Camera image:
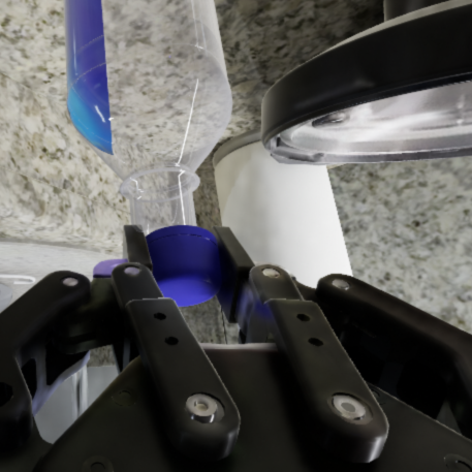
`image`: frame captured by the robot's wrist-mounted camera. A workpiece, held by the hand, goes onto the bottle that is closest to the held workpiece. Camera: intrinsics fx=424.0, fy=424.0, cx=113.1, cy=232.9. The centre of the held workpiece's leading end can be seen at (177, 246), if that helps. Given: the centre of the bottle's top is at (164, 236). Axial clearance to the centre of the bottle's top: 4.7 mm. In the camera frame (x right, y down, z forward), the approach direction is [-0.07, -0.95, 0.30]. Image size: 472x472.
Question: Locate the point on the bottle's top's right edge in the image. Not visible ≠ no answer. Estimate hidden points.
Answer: (197, 232)
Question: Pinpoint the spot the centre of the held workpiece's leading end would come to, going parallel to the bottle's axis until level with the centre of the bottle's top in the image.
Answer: (176, 234)
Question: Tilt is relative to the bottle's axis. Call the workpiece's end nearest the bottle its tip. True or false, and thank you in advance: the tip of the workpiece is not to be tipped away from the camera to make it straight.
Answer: True
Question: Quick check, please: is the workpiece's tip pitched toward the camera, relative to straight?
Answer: No
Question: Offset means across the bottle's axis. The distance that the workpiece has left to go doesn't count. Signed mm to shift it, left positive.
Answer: 4.4 mm
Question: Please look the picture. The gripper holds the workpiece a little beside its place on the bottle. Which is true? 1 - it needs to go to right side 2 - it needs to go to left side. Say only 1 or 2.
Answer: 2
